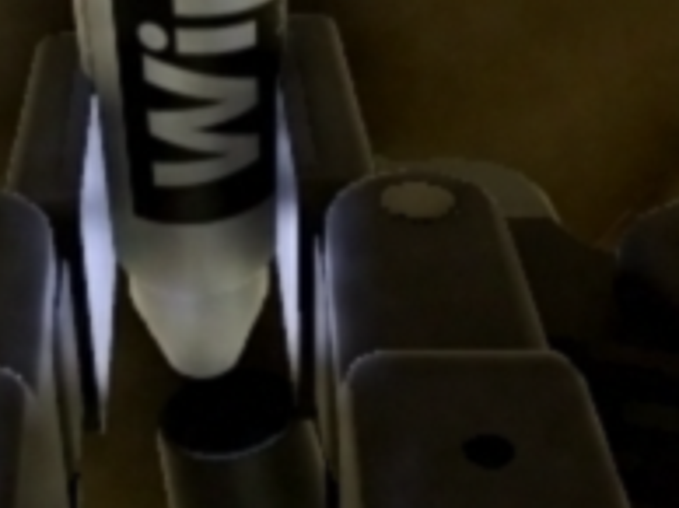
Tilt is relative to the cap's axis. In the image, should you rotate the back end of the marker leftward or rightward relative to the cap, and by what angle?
Leftward, 7°
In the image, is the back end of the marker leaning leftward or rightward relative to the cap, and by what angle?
Rightward, 7°
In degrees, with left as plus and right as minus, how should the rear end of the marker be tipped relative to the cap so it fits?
+7°
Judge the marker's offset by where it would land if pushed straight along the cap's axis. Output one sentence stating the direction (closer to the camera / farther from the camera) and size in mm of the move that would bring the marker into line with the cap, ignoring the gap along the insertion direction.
Move it 4.7 mm closer to the camera.
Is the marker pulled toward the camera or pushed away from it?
pushed
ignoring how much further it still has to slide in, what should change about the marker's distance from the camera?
make it closer
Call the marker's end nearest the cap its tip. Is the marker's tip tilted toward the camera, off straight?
No.
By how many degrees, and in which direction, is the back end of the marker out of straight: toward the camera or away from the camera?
11°, toward the camera
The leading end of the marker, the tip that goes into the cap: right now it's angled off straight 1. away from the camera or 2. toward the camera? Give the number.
1
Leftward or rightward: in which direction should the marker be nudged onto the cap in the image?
Rightward
